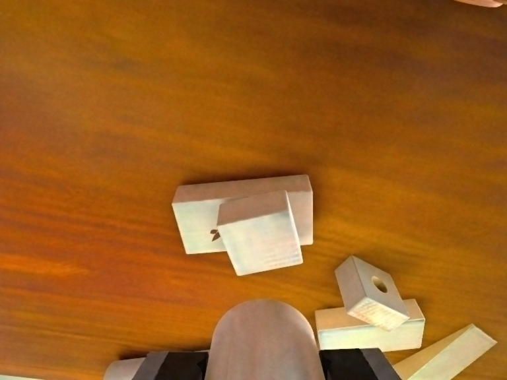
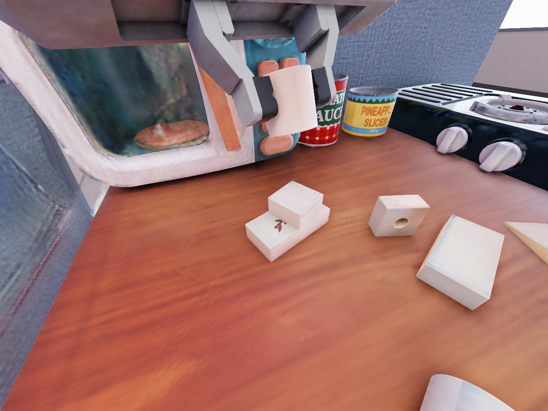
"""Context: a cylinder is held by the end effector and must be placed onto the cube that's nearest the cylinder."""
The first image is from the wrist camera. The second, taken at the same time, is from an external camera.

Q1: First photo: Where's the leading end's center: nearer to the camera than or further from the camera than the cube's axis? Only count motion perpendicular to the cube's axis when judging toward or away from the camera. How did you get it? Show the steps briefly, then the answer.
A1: The first photo: leading end at x=263, y=343, cube at x=261, y=245
The second photo: leading end at x=293, y=131, cube at x=295, y=195
Let g be the gap along the axis, d the offset away from the first photo's camera, and s the offset to the right in the first photo
s ≈ -0.4 mm
In the first photo it looks 27.4 mm out along the axis: 0.67 g + 0.74 d = 27.4
In the second photo it looks 38.3 mm out along the axis: 0.79 g - 0.45 d + 0.41 s = 38.3
Solving: g = 46.0 mm, d = -4.7 mm
Answer: Nearer

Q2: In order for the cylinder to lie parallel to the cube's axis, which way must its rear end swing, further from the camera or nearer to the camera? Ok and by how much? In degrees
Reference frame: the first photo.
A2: Further, 19 degrees
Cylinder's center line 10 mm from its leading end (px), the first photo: x=264, y=370
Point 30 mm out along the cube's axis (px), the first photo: x=263, y=307
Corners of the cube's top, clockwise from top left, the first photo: x=215, y=225, x=289, y=209, x=303, y=264, x=237, y=277
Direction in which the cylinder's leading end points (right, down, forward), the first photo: [0.01, -0.23, 0.97]
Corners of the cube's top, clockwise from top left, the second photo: x=267, y=197, x=292, y=179, x=324, y=194, x=300, y=215
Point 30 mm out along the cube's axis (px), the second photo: x=297, y=158
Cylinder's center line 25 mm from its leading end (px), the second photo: x=285, y=83
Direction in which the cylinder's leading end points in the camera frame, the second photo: [0.22, 0.89, 0.40]
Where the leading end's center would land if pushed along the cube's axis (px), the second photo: x=291, y=192
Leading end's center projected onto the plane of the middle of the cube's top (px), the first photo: x=260, y=237
